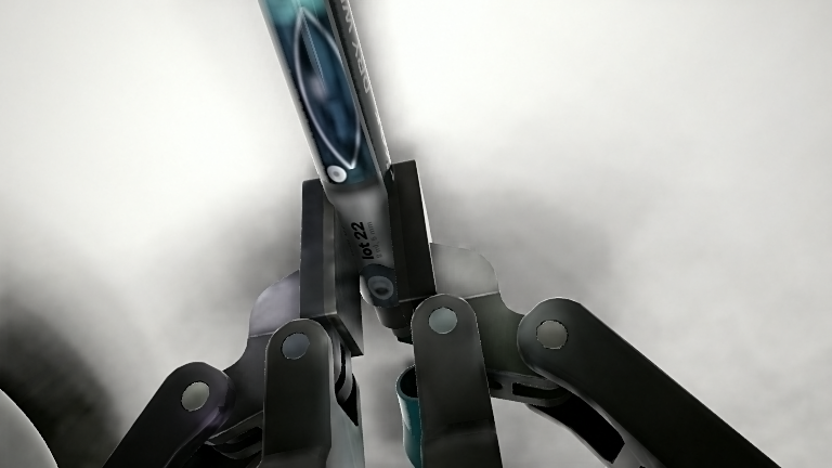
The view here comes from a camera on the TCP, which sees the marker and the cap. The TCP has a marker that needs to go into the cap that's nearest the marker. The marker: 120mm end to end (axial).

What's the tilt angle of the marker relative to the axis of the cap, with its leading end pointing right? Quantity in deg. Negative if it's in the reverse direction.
-1
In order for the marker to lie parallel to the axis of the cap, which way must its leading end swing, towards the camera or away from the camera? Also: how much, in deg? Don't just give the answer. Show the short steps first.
If it were straight, the marker would be seen about 51° from end-on
It's seen about 40° from end-on
Its rear end leans 51 - 40 = 11° towards the camera, so its leading end points away from the camera
So: towards, 11 degrees
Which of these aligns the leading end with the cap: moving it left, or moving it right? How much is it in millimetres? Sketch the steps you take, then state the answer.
Leading end at (410, 340), cap at (421, 380)
Gap along the axis ≈ 13.9 mm
Pushed straight in, it lands at (421, 375)
Its miss has a component of 1.8 px right
Scale that way ≈ 3.28 px/mm
Offset = 1.8 / 3.28 = 0.5 mm
So: left, 0.5 mm
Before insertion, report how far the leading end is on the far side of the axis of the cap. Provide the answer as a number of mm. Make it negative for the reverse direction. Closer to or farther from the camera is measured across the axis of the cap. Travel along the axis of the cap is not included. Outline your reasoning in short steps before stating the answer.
Leading end at (410, 340), cap at (421, 380)
Gap along the axis ≈ 13.9 mm
Pushed straight in, it lands at (421, 375)
Its miss has a component of 5.3 px away from the camera
Scale that way ≈ 2.27 px/mm
Offset = 5.3 / 2.27 = 2.3 mm
So: 2.3
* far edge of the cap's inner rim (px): (416, 366)
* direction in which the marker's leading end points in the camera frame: [0.18, 0.75, 0.64]
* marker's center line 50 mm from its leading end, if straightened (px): (362, 190)
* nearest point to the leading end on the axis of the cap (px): (410, 346)
